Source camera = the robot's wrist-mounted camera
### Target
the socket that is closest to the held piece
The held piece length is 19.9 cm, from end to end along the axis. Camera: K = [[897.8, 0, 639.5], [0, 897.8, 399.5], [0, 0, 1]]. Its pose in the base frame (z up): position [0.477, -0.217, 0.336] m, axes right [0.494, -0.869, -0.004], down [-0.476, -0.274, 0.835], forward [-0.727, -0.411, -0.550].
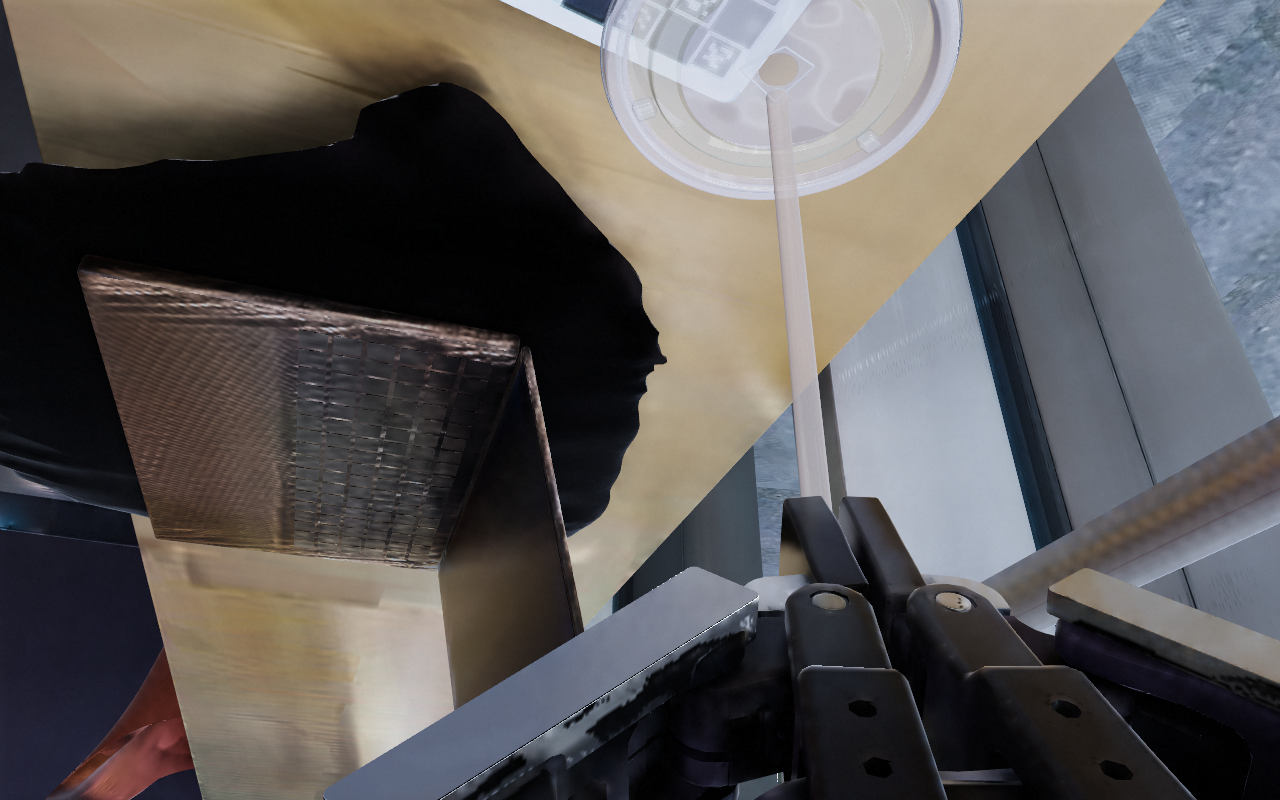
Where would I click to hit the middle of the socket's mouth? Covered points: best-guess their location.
[774, 75]
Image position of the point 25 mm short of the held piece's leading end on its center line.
[782, 159]
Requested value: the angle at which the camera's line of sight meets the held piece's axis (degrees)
39
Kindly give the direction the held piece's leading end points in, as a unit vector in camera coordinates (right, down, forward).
[0.02, -0.84, 0.55]
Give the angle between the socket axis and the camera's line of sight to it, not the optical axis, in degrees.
37
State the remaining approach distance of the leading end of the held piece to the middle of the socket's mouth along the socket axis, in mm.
13 mm
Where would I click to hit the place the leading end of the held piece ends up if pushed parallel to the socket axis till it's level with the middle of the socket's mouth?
[772, 66]
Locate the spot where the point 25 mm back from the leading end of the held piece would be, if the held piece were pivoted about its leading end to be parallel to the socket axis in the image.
[784, 159]
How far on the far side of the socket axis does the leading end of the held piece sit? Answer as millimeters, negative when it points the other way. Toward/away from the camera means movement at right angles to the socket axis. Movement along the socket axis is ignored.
-3
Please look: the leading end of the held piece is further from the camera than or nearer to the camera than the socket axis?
Nearer
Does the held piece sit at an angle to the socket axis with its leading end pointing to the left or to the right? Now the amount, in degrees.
1° right
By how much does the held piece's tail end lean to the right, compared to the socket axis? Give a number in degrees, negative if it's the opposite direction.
-1
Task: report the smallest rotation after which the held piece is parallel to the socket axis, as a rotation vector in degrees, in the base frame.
[1, 1, 0]
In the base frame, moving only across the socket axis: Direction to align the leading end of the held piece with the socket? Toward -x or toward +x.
-x
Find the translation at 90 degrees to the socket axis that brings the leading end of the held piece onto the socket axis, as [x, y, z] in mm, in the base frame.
[-2.1, -2.1, 0.0]
